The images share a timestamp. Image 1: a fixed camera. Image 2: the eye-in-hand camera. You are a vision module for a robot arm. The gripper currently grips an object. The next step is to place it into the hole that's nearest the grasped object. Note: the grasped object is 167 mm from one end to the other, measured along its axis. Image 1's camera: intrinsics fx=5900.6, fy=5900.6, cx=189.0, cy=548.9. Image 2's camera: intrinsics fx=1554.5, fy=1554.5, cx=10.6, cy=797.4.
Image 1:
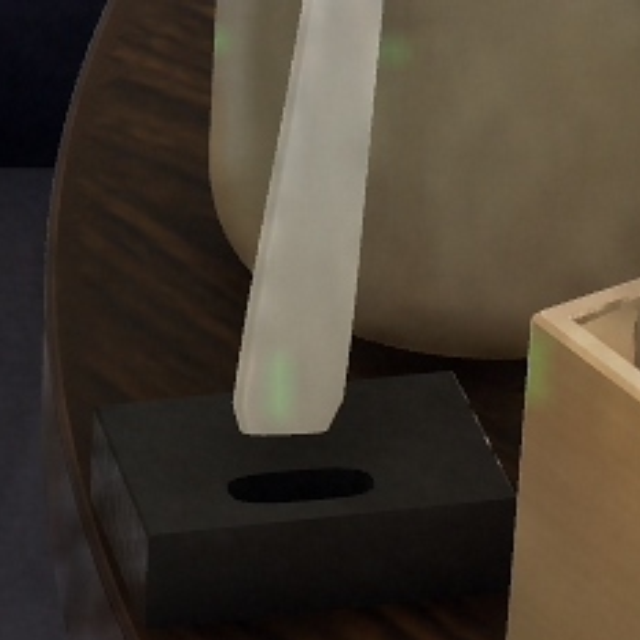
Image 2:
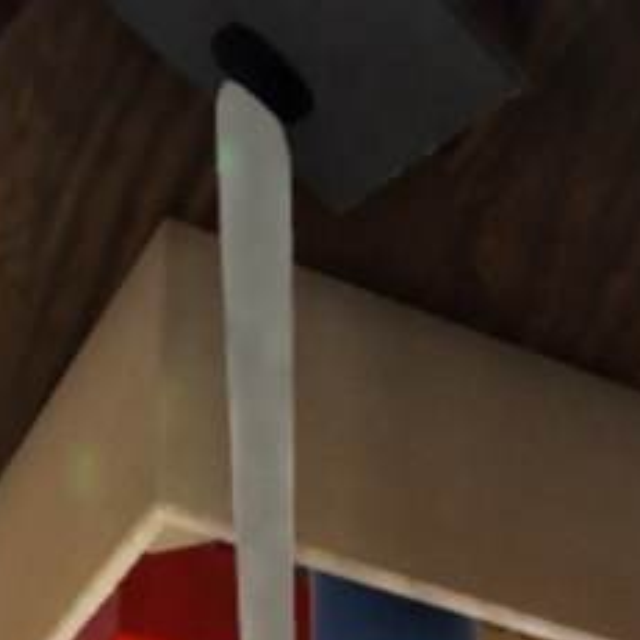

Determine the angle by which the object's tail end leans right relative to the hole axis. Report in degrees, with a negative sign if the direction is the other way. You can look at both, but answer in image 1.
4

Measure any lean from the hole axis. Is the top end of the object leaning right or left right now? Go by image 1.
Right

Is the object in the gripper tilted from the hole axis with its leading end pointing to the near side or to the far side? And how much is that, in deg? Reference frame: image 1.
Far side, 1 deg

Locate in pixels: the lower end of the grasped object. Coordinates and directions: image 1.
(284, 429)

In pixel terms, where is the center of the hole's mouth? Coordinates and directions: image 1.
(300, 485)

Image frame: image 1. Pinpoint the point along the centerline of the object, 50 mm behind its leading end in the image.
(328, 103)

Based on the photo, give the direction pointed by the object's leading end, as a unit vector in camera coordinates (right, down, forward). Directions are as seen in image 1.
[-0.10, 0.82, 0.57]

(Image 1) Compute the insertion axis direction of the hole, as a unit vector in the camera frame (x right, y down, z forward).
[-0.03, 0.83, 0.56]

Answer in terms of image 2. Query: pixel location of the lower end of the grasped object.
(252, 107)

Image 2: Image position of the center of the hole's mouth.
(263, 75)

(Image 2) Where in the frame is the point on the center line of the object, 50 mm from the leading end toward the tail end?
(260, 402)

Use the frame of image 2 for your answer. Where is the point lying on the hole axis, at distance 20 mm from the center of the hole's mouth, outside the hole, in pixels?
(264, 174)

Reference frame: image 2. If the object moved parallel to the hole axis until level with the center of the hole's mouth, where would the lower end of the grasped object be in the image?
(252, 62)

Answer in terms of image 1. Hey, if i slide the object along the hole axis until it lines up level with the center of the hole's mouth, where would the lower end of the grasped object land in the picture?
(281, 486)

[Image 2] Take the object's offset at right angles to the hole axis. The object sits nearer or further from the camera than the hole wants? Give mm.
Nearer, 2.2 mm.

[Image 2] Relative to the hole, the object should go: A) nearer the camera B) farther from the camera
B
